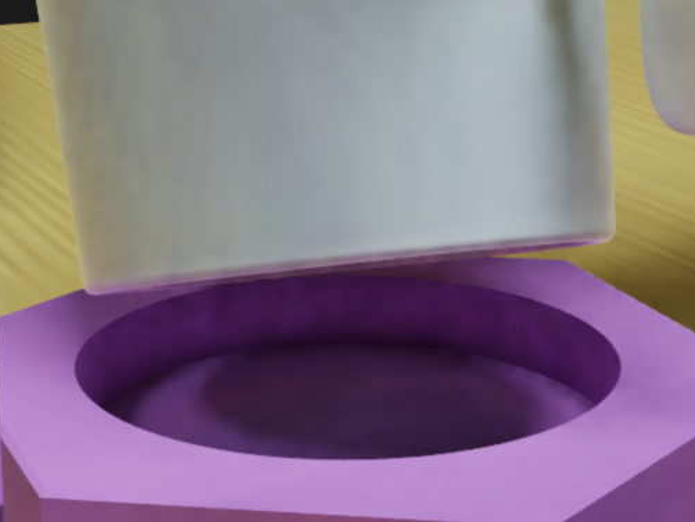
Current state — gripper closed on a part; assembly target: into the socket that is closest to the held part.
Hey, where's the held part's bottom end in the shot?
(351, 271)
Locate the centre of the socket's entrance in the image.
(349, 355)
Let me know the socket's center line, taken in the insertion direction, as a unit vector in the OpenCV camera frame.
[-0.01, 0.94, 0.33]
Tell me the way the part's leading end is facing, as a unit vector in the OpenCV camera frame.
[0.09, 1.00, 0.03]
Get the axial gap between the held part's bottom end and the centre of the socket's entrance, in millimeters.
13 mm
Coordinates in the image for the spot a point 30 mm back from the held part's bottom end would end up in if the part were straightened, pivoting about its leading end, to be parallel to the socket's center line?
(352, 67)
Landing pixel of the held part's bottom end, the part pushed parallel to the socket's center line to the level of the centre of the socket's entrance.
(350, 355)
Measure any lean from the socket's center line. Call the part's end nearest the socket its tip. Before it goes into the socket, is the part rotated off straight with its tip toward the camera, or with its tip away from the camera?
It's rotated with its tip toward the camera.
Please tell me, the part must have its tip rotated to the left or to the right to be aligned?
To the left.
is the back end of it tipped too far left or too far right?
left
